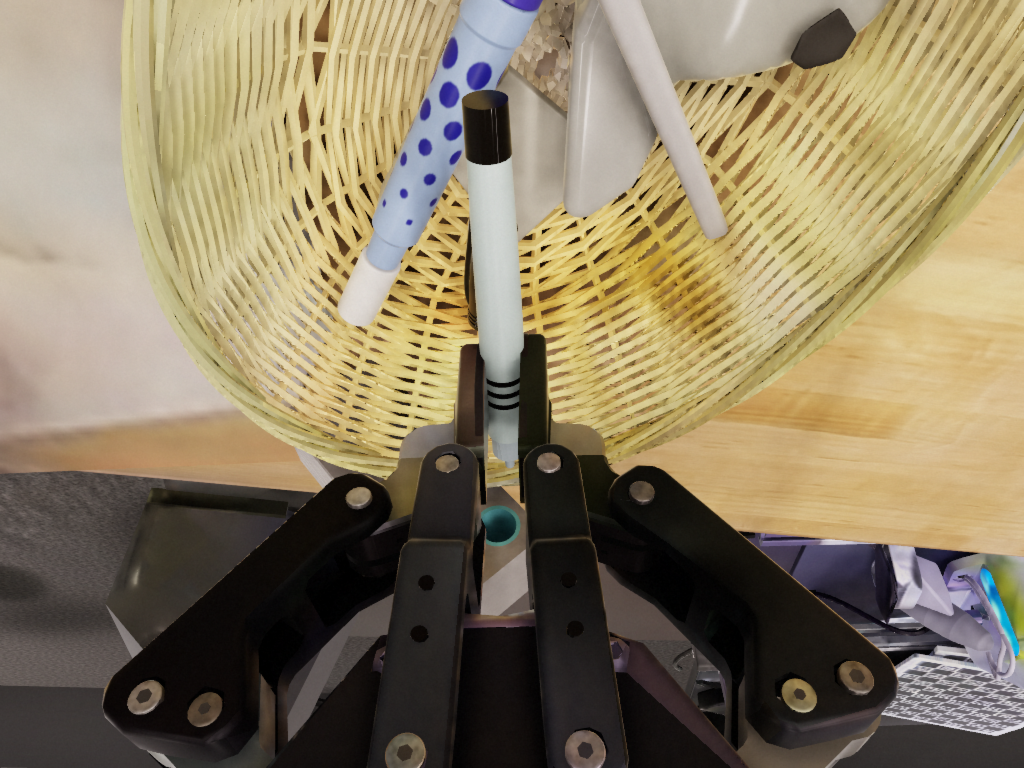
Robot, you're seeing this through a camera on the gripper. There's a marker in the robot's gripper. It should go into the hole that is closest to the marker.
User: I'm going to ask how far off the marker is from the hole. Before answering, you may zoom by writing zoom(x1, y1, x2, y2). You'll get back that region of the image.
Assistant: zoom(350, 350, 610, 610)
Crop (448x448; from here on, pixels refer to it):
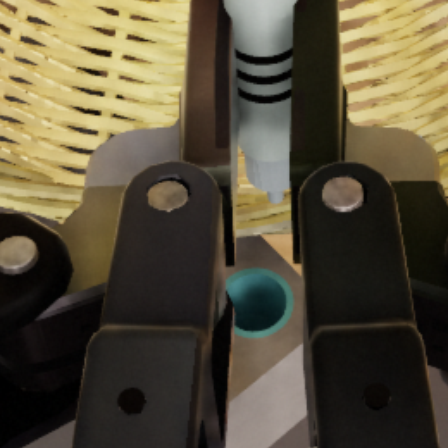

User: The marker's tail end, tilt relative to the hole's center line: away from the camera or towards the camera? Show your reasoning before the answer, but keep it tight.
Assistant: Leading end at (275, 201)
30 mm back along its center line: (267, 76)
If it were straight, that would be at (268, 93)
The difference has a component of 17.8 px away from the camera
At about 5.25 px/mm, that's 17.8 / 5.25 = 3.4 mm
Its tail end leans asin(3.4 / 30) = 7° that way, so its leading end points towards the camera
=> Away
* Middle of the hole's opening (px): (254, 302)
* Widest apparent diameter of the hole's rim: 64 px
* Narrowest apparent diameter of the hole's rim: 57 px
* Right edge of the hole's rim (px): (286, 299)
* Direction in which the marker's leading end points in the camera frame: [0.04, 0.71, 0.70]
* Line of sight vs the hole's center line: 28°
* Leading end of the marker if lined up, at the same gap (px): (245, 206)
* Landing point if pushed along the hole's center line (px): (282, 296)
